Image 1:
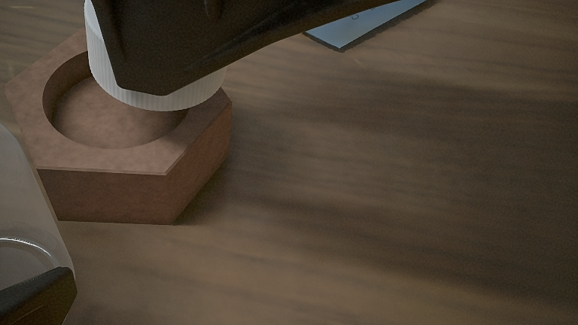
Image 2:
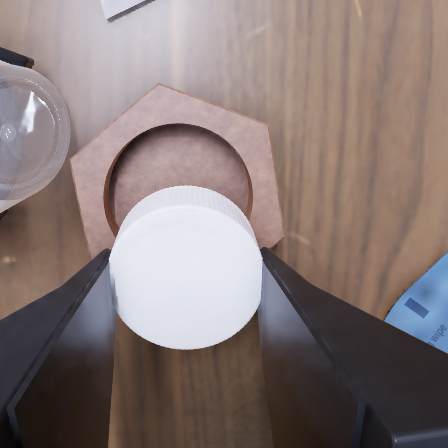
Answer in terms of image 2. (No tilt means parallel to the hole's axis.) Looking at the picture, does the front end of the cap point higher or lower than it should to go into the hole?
higher
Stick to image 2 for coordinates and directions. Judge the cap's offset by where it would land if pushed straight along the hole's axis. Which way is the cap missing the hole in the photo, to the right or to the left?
It's missing it to the right.
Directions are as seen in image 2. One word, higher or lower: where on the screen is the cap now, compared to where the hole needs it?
lower
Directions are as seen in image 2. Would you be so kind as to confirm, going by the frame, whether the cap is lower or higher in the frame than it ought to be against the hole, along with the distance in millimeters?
Lower, 12.3 mm
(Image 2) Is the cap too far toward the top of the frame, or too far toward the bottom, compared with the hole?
Too far toward the bottom
